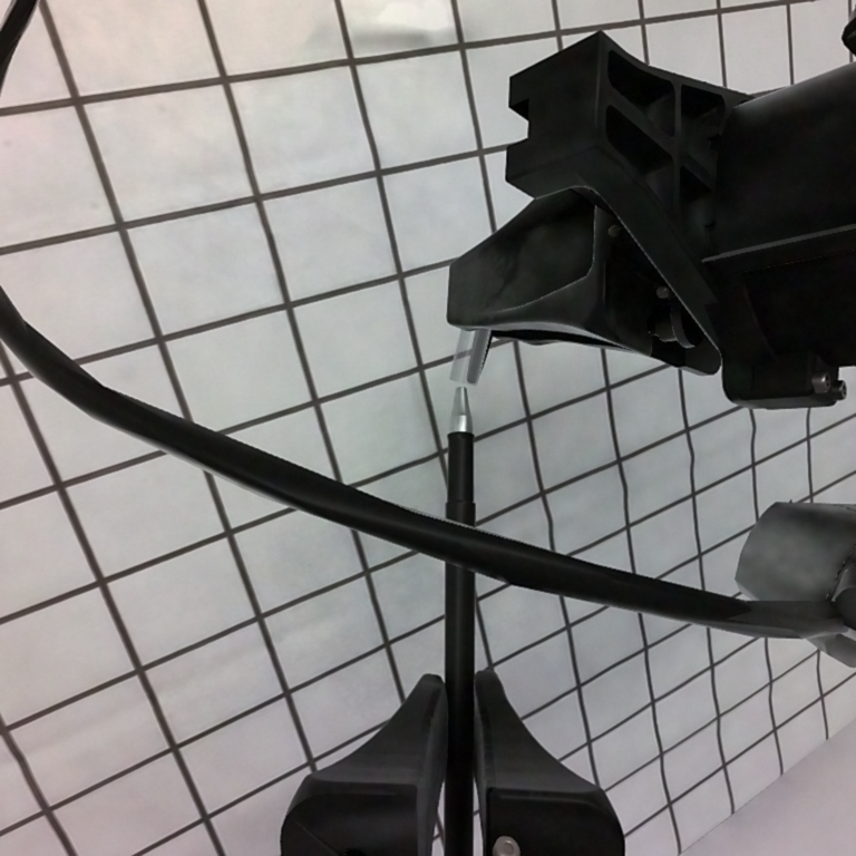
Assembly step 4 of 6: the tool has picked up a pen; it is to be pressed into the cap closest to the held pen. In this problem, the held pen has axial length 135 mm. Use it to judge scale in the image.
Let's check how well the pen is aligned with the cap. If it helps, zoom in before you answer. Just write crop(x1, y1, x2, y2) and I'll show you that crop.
crop(390, 340, 510, 460)
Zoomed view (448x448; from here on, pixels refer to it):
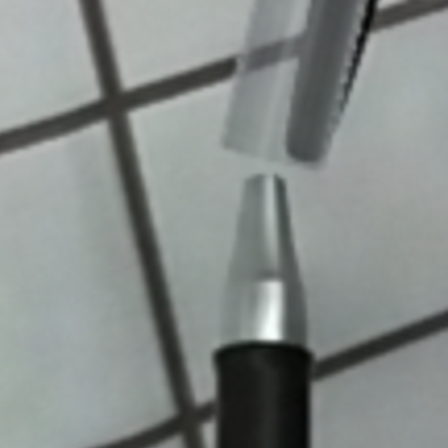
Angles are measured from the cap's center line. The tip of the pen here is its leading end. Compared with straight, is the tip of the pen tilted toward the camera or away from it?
The tip is tilted 20° away from the camera.
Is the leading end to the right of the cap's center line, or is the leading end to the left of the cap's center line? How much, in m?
Left, 0.0002 m
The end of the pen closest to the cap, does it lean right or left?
It leans left.
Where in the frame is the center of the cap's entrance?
(271, 160)
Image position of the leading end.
(264, 178)
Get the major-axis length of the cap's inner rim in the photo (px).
102 px
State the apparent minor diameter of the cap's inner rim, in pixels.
1 px
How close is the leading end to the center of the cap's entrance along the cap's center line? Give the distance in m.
0.0016 m
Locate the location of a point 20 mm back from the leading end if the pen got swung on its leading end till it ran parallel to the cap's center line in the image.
(209, 405)
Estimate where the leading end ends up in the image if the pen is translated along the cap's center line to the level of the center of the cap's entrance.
(268, 160)
